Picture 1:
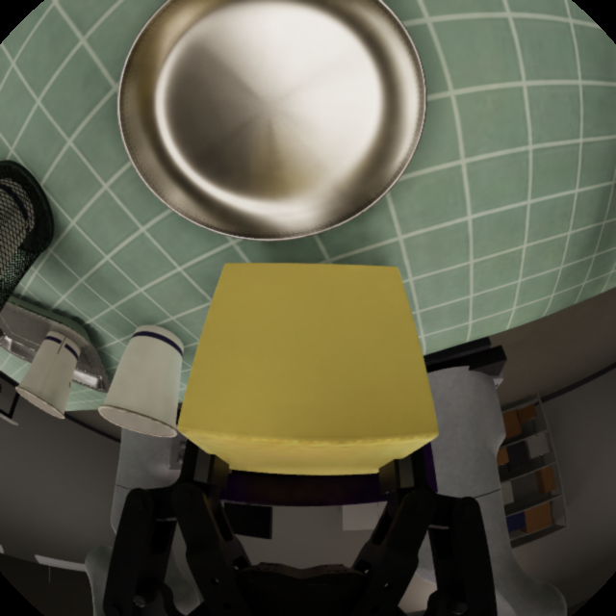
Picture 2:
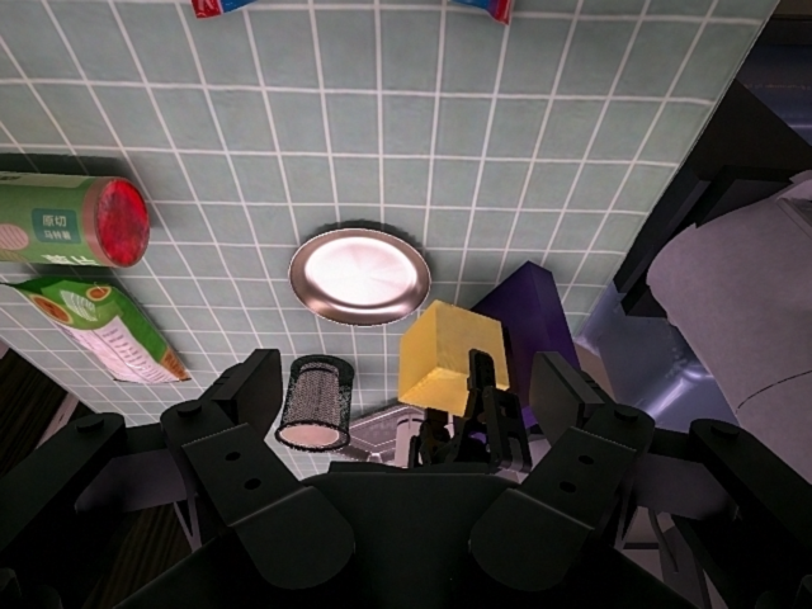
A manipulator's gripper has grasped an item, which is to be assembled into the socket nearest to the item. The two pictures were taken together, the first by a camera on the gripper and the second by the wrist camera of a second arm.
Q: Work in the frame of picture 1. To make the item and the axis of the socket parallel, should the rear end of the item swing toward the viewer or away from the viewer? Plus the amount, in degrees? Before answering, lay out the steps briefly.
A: If it were straight, the item would be seen about 20° from end-on
It's seen about 20° from end-on
Its rear end leans 20 - 20 = 0°
Answer: 0°
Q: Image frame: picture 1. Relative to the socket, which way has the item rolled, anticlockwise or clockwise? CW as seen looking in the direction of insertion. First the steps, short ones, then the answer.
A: Across its leading end, its midline runs from (237, 407) to (373, 411)
Matched to the socket, that would run from (236, 408) to (372, 409)
So it's rolled about 2° clockwise
Answer: clockwise
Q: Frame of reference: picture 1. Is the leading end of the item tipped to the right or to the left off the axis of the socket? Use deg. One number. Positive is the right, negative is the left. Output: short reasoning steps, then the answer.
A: Leading end at (305, 411)
50 mm back along its center line: (308, 363)
If it were straight, that would be at (317, 365)
The difference has a component of 9.3 px to the left
At about 2.73 px/mm, that's 9.3 / 2.73 = 3.4 mm
Its rear end leans asin(3.4 / 50) = 4° that way, so its leading end points to the right
Answer: 4
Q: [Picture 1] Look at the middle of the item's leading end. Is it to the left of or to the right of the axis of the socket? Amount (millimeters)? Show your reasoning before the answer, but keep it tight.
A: Leading end at (305, 411), socket at (298, 415)
Gap along the axis ≈ 9.6 mm
Pushed straight in, it lands at (303, 416)
Its miss has a component of 5.7 px to the right
Scale that way ≈ 1.82 px/mm
Offset = 5.7 / 1.82 = 3.1 mm
Answer: 3.1 mm right
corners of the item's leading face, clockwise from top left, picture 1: (245, 353), (367, 357), (378, 473), (228, 469)
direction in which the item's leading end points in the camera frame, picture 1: [-0.03, 0.66, 0.75]
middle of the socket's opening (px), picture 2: (486, 373)
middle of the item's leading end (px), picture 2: (481, 369)
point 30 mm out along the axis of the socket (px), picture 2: (462, 365)
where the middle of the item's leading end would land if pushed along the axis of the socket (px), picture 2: (489, 372)
